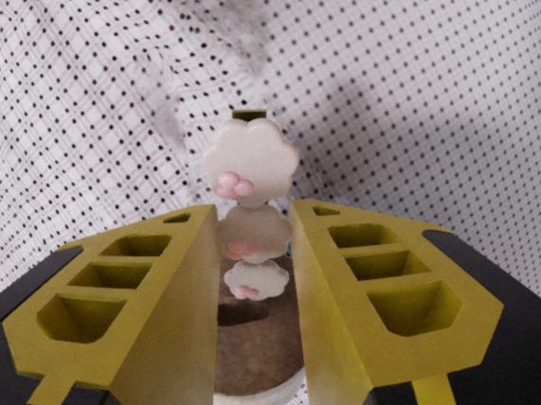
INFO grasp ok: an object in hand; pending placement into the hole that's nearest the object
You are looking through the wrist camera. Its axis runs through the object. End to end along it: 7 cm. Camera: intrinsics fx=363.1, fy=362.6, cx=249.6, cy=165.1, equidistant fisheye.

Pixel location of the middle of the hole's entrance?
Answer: [235, 311]

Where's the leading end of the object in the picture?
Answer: [257, 297]

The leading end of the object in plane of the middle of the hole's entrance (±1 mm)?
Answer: No

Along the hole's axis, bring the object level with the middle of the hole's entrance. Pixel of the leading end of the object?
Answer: [257, 301]

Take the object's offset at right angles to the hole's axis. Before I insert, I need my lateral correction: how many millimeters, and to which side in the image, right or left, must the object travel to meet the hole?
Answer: 8 mm, left

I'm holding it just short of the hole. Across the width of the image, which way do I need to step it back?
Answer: To the left.

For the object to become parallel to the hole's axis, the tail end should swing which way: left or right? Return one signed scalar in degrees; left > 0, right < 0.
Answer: 0

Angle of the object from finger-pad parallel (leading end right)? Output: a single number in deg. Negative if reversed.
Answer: -2

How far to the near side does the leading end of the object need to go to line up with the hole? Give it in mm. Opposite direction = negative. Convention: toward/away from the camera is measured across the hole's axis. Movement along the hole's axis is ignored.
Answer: 3
